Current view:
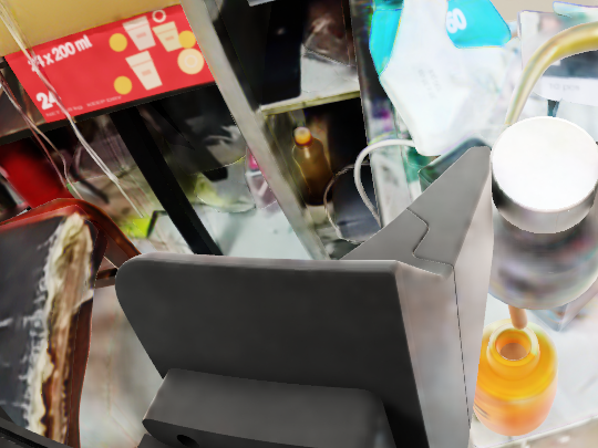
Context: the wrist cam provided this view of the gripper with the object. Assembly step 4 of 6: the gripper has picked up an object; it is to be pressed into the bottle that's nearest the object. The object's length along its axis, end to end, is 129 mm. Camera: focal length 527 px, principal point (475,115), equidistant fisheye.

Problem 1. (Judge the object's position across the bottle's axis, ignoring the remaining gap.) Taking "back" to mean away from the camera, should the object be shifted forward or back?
forward

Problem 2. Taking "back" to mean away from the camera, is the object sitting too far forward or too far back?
too far back

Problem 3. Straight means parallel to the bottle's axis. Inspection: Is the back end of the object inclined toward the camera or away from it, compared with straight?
The back end is inclined 8.0° toward the camera.

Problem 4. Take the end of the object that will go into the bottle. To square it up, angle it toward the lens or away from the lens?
Toward the lens

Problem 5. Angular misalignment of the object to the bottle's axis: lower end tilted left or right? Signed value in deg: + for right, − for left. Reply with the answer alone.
-1.0

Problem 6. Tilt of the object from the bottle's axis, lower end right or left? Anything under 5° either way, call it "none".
none

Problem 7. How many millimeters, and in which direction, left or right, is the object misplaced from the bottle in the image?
2.2 mm, right

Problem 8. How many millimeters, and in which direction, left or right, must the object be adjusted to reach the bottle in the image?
2.2 mm, left
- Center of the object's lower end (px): (519,322)
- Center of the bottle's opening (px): (513,343)
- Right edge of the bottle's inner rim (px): (531,344)
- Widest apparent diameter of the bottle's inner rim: 35 px
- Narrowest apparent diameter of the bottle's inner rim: 31 px
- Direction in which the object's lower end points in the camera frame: [0.05, 0.60, 0.80]
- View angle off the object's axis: 14.6°
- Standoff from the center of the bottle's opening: 6.3 mm
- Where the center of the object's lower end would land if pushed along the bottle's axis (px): (519,327)
